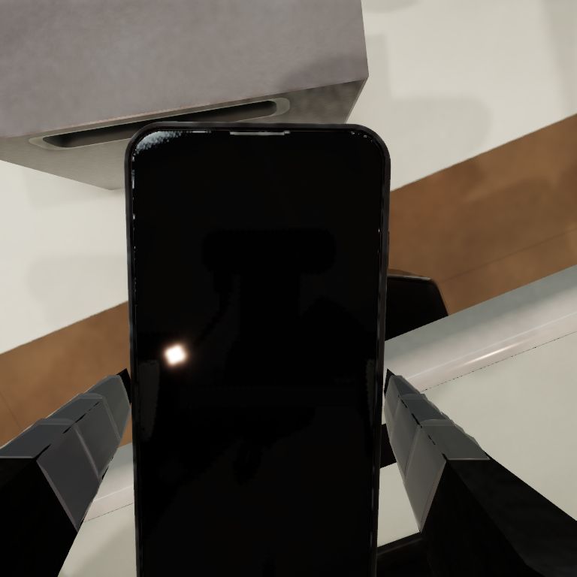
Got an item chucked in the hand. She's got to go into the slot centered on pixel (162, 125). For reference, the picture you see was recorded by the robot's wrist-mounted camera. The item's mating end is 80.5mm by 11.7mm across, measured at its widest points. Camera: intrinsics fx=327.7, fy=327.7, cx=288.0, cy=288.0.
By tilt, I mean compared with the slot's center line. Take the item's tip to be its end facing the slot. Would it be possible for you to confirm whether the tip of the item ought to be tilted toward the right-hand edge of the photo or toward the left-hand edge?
It ought to be tilted toward the left-hand edge.

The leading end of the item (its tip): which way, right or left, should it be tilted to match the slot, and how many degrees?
Left, 10°

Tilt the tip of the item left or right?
Left

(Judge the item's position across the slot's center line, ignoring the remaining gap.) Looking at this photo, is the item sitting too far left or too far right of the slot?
It's sitting too far right.

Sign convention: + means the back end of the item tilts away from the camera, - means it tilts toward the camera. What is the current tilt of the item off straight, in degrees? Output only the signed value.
-2

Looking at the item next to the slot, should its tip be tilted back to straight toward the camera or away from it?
Its tip should be tilted back toward the camera.

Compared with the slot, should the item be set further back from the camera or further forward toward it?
Further back
